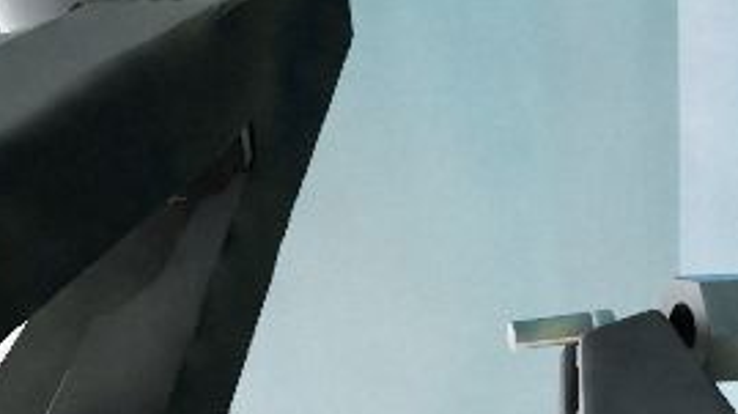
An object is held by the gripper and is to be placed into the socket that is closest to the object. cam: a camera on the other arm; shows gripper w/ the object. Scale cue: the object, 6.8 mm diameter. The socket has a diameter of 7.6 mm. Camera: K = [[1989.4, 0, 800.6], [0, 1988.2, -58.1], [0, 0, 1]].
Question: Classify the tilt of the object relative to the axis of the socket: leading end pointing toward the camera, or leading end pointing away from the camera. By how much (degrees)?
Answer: Toward, 14°

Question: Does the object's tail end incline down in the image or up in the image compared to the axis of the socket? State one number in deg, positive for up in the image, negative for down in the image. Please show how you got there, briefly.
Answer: Leading end at (613,333)
10 mm back along its center line: (542,342)
If it were straight, that would be at (548,337)
The difference has a component of 5.2 px down in the image
At about 7.53 px/mm, that's 5.2 / 7.53 = 0.7 mm
Its tail end leans asin(0.7 / 10) = 4° that way, so its leading end points up in the image
Answer: -4

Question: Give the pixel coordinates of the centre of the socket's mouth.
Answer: (681,329)

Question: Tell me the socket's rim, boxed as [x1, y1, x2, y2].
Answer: [667, 302, 696, 357]

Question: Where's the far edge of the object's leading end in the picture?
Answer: (606,333)

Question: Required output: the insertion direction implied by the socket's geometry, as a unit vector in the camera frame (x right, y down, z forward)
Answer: [0.82, 0.06, 0.57]

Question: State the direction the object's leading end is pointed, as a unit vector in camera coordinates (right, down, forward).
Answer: [0.93, -0.05, 0.37]

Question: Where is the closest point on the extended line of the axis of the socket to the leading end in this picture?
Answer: (614,333)

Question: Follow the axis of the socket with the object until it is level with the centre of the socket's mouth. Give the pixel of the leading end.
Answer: (681,329)
